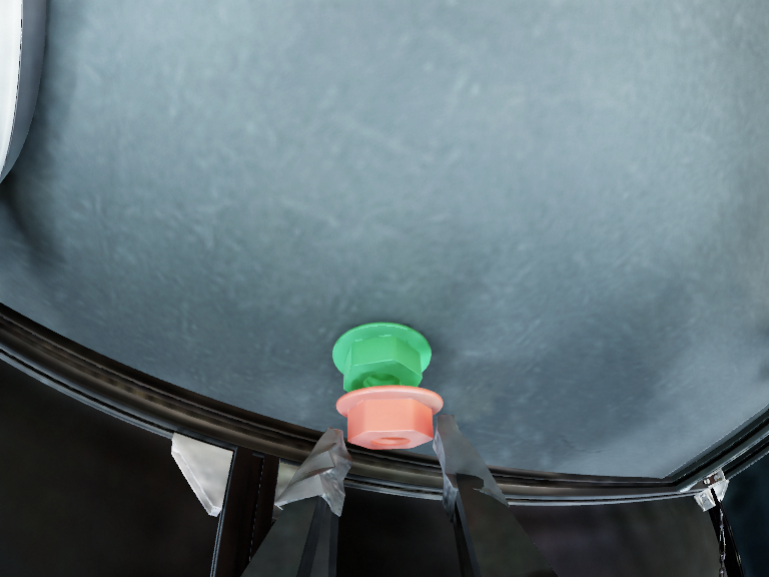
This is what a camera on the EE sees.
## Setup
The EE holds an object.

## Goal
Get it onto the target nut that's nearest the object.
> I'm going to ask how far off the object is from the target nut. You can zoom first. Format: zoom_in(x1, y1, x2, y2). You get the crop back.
zoom_in(310, 290, 490, 470)
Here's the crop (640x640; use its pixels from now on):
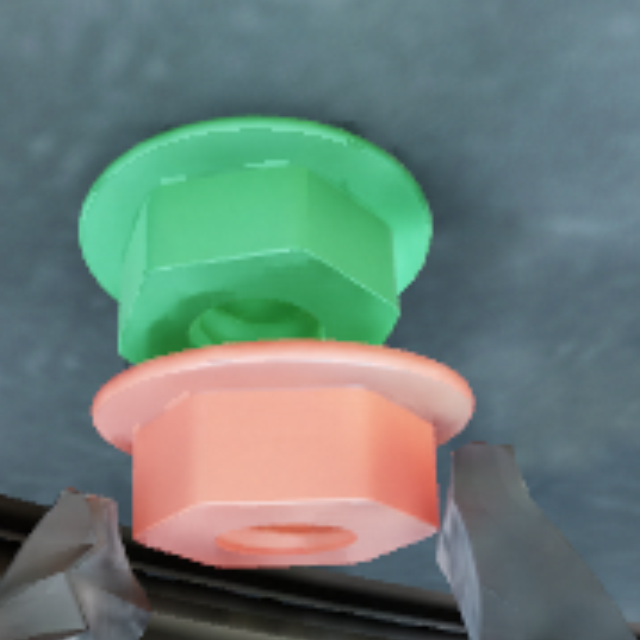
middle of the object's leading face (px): [282, 405]
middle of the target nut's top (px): [255, 338]
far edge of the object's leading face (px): [281, 459]
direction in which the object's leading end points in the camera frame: [-0.02, -0.80, 0.59]
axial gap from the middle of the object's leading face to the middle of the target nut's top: 6.1 mm
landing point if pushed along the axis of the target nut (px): [281, 350]
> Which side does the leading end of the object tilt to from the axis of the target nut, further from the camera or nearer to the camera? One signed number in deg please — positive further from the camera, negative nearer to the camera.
-12
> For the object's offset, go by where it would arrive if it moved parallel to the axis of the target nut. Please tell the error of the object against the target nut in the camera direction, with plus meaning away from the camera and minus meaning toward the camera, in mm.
+2.1 mm
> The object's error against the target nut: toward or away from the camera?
Away
